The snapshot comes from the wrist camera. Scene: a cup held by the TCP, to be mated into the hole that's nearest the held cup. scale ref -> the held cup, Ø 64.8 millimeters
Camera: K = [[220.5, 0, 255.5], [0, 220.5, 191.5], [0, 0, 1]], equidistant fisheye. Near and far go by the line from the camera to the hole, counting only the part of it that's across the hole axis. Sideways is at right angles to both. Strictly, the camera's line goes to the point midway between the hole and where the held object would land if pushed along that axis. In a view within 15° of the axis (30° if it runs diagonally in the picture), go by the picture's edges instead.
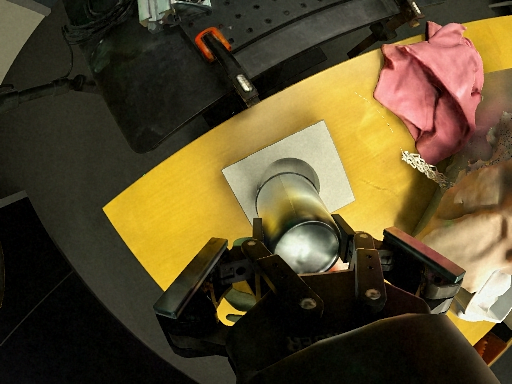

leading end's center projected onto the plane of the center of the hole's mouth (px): [284, 196]
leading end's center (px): [287, 203]
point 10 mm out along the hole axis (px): [290, 191]
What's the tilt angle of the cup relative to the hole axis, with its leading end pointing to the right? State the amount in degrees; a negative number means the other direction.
1
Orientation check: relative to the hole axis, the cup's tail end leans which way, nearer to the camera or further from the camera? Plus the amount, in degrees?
further, 1 degree
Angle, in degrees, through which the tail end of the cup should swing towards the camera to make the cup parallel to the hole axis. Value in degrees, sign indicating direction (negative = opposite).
1
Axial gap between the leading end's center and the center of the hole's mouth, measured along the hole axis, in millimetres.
Hard to tell from this far: roughly 20 to 45 mm. A closer look would settle it.
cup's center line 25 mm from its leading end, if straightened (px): [291, 212]
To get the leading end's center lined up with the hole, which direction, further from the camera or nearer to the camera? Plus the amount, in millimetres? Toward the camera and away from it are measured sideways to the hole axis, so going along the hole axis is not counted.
nearer, 5 mm
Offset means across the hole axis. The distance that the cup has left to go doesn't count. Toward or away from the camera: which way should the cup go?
Toward the camera
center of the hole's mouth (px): [289, 189]
